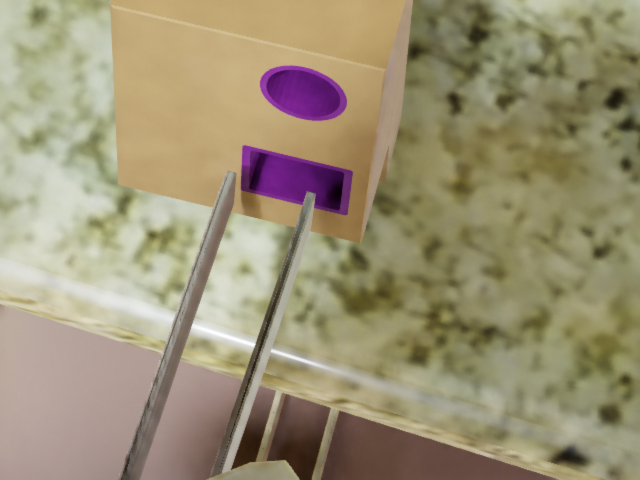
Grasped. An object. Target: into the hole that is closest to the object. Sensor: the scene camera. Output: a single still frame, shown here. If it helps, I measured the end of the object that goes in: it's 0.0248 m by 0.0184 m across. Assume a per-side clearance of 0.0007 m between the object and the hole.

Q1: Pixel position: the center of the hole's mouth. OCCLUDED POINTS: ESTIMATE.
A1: (295, 180)
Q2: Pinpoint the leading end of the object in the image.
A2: (269, 197)
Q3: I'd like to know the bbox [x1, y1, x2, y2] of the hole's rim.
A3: [248, 150, 344, 210]
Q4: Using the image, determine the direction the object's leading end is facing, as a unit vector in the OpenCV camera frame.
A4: [0.25, -0.78, 0.58]
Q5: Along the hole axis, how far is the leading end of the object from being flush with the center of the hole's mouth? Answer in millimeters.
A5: 10 mm
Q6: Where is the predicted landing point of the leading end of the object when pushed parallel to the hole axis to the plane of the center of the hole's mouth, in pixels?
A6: (279, 167)
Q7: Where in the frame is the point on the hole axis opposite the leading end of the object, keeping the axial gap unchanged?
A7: (286, 211)
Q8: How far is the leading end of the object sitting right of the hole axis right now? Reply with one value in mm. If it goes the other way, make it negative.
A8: -5
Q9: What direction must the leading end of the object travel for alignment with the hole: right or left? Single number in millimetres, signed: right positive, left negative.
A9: 5
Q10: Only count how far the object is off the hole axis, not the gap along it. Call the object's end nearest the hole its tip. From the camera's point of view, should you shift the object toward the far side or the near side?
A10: The far side
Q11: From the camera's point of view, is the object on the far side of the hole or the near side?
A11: The near side
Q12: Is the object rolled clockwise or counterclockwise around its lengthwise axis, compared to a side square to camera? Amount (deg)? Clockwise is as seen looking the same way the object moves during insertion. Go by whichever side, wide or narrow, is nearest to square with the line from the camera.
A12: counterclockwise, 7°
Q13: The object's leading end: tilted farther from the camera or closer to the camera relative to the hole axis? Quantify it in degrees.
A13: farther, 4°
